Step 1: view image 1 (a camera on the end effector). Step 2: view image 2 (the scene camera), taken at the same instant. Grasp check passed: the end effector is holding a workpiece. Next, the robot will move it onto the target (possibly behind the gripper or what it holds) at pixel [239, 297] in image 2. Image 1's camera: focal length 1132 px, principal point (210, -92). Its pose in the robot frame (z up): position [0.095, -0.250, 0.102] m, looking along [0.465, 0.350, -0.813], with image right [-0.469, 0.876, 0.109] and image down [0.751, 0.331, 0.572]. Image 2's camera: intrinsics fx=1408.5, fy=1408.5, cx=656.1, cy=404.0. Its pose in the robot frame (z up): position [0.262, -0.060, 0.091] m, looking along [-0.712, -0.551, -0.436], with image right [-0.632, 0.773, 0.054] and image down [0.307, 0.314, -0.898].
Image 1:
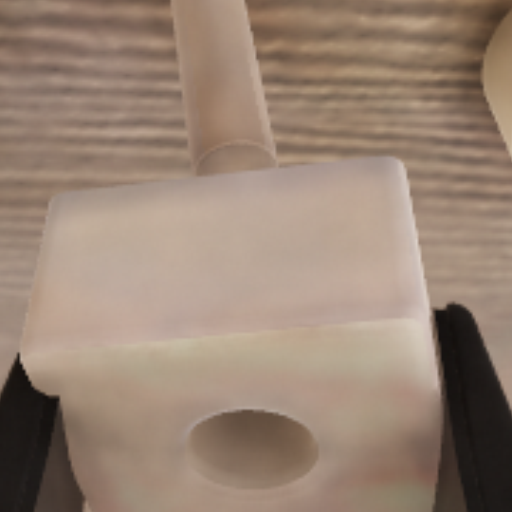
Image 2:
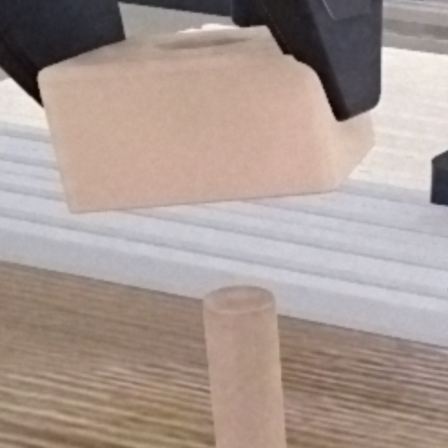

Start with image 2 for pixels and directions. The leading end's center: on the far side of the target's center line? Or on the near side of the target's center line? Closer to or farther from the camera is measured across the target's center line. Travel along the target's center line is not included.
far side
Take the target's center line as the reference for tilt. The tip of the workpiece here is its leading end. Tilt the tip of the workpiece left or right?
Left
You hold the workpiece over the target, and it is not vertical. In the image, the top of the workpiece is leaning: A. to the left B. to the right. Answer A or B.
A
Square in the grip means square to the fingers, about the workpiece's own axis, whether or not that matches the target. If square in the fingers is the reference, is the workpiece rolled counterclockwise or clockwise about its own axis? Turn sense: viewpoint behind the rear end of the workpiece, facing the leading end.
counterclockwise
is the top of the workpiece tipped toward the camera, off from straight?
no
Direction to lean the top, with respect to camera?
Toward the camera.
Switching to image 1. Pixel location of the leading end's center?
(252, 285)
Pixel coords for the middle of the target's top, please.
(236, 174)
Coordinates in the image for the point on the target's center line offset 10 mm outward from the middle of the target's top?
(250, 256)
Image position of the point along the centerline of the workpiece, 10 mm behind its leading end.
(252, 386)
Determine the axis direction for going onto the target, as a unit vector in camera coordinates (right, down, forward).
[-0.11, -0.57, 0.81]
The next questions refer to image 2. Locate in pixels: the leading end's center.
(234, 176)
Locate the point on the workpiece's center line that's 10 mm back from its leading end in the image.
(217, 91)
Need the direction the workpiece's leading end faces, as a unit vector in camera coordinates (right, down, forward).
[0.08, 0.93, 0.37]
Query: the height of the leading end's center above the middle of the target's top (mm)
14.7
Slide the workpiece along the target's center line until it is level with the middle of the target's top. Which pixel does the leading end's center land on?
(243, 290)
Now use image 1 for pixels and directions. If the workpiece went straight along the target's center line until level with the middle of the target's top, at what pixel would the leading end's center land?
(232, 160)
